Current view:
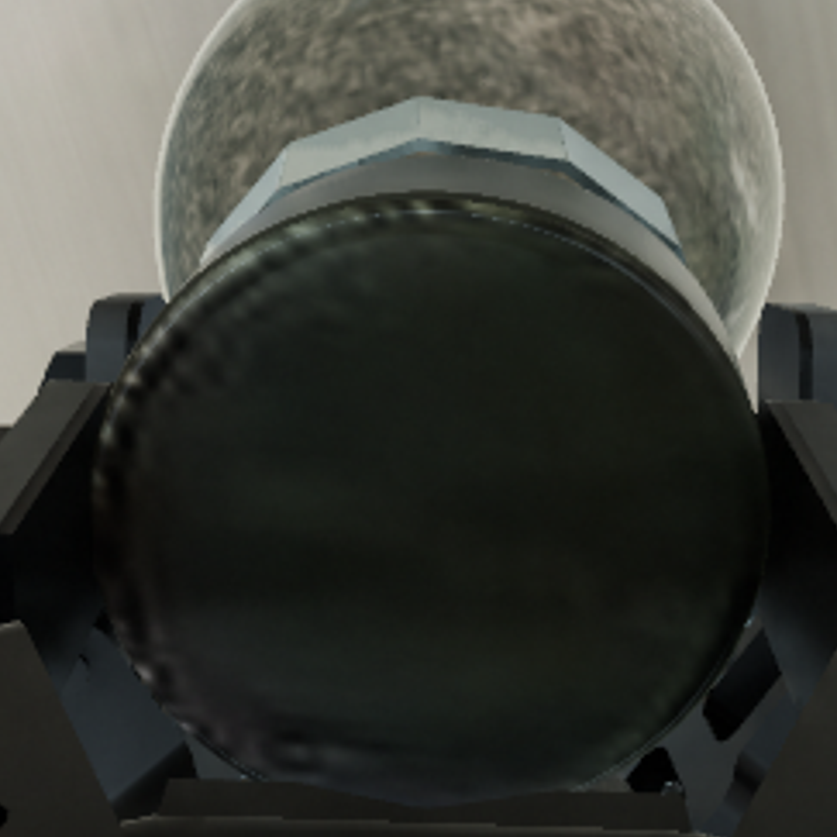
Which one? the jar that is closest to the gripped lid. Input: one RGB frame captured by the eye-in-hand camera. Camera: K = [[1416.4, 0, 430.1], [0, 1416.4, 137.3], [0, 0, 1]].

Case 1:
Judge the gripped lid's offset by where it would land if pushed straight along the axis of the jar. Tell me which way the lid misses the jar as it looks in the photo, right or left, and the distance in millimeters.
Left, 0.7 millimeters
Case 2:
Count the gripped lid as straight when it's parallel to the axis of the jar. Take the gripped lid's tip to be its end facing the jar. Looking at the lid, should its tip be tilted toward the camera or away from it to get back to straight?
toward
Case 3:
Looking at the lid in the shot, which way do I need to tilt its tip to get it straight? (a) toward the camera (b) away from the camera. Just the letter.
a
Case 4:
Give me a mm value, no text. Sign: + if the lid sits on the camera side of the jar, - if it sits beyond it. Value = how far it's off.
-4.2
